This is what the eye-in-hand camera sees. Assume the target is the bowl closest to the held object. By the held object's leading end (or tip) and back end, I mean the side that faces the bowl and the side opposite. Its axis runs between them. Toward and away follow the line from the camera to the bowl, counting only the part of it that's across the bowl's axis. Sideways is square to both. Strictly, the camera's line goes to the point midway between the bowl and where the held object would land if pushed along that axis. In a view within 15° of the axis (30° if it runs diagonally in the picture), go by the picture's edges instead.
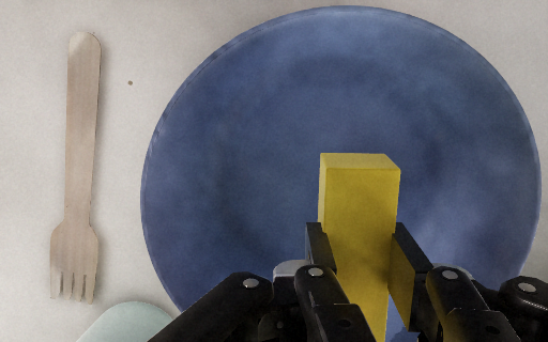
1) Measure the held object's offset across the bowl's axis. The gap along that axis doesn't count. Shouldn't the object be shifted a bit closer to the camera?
Yes
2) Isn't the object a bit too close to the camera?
No
